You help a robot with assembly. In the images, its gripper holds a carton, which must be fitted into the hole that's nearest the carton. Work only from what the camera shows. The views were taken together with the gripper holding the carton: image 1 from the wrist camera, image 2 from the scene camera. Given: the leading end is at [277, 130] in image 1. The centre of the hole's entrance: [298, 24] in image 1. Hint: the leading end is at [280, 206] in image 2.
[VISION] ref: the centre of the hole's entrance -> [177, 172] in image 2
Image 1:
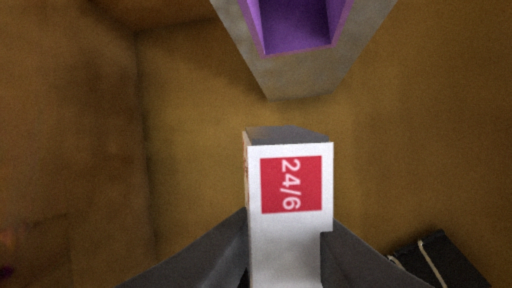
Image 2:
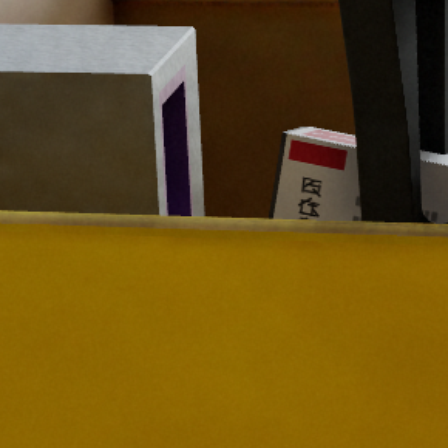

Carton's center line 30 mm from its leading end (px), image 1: [280, 259]
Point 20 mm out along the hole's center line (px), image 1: [310, 122]
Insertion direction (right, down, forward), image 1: [-0.12, -0.99, 0.02]
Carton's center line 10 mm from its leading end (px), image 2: [333, 217]
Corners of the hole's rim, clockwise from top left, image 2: [184, 79], [192, 237], [170, 267], [161, 105]
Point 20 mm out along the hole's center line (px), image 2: [284, 175]
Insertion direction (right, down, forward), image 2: [-0.97, -0.01, 0.23]
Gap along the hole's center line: 21 mm
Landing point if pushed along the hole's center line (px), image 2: [169, 203]
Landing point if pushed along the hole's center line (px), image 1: [266, 36]
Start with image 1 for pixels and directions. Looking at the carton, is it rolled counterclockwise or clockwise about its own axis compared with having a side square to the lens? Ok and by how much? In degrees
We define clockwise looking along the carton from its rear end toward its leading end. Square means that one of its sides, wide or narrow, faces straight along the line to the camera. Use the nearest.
Clockwise, 9°
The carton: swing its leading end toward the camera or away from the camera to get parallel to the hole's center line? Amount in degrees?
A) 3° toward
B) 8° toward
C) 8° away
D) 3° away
C
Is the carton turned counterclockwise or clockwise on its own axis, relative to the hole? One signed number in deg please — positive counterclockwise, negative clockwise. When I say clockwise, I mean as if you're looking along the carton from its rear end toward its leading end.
-12
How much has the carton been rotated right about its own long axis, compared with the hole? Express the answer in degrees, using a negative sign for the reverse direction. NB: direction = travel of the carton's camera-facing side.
12
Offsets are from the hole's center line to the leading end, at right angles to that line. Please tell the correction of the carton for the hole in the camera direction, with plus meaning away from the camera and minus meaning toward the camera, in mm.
-4 mm
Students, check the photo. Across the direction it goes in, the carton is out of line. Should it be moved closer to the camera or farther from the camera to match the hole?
Closer
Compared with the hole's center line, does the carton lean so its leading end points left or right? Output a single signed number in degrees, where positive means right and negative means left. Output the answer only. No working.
6
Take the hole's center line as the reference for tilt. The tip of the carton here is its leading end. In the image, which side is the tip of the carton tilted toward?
Right
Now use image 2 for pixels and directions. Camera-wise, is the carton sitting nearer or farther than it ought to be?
nearer
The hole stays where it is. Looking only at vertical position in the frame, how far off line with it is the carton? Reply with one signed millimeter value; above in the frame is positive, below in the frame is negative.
-6 mm
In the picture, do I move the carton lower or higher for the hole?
Move it higher in the picture.
